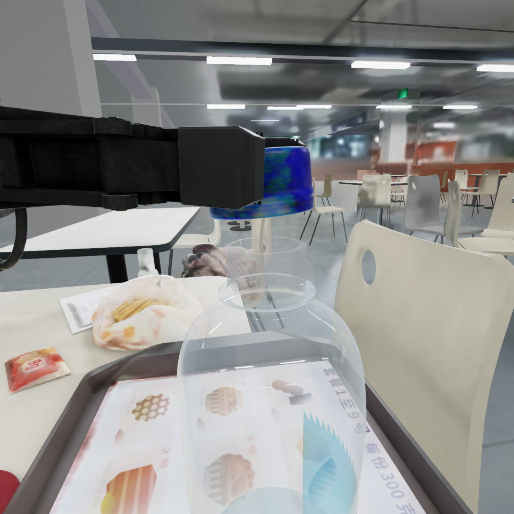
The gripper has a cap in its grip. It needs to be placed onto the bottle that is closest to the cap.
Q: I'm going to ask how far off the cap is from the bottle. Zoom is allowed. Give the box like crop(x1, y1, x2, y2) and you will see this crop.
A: crop(160, 140, 340, 320)
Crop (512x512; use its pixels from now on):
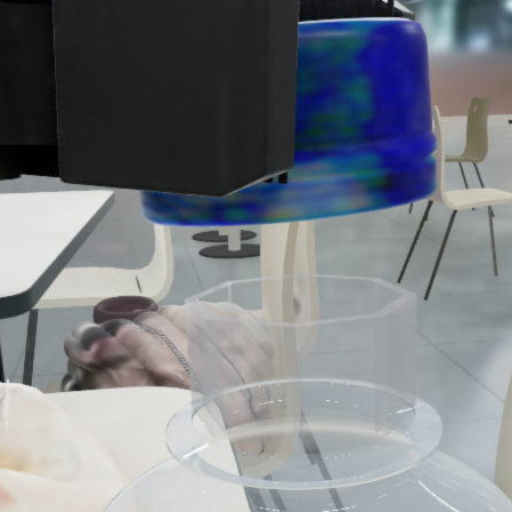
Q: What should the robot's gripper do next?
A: Swing the cap's rear end 3 degrees right, pivoting on its lower end. Move the cap 2.6 mm away from the camera. Then guide it straight on.
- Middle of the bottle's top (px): (299, 296)
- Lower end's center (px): (289, 202)
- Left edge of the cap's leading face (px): (144, 216)
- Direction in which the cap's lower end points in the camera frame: [0.09, 0.96, 0.26]
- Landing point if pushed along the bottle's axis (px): (292, 302)
